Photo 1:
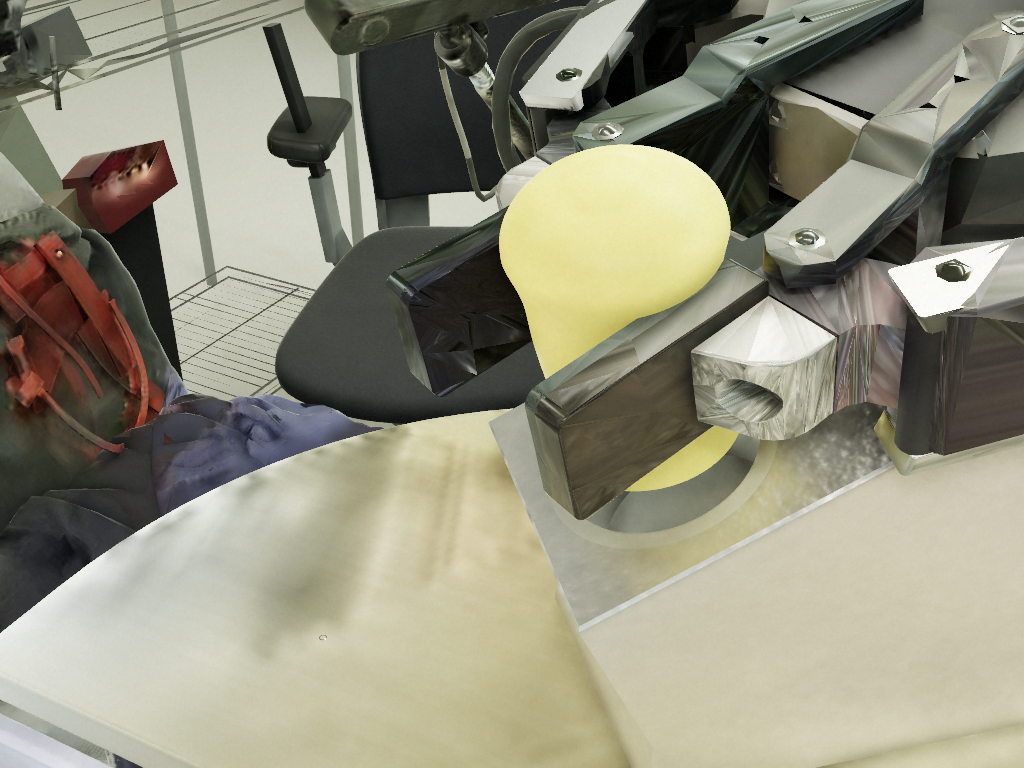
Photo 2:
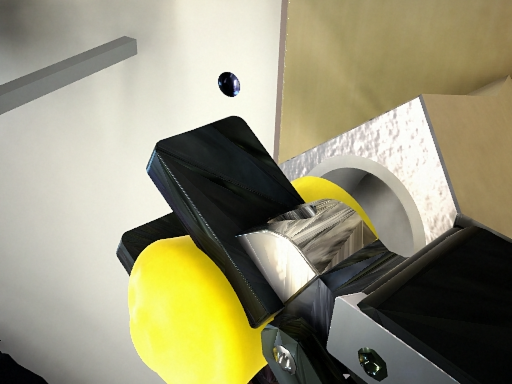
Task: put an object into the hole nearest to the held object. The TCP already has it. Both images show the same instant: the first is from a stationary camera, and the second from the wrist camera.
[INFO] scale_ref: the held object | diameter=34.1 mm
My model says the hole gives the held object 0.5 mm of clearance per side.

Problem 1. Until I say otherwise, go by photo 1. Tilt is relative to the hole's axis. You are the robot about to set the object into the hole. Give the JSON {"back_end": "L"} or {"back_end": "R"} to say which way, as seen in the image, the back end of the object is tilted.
{"back_end": "R"}

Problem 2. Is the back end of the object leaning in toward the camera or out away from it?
toward
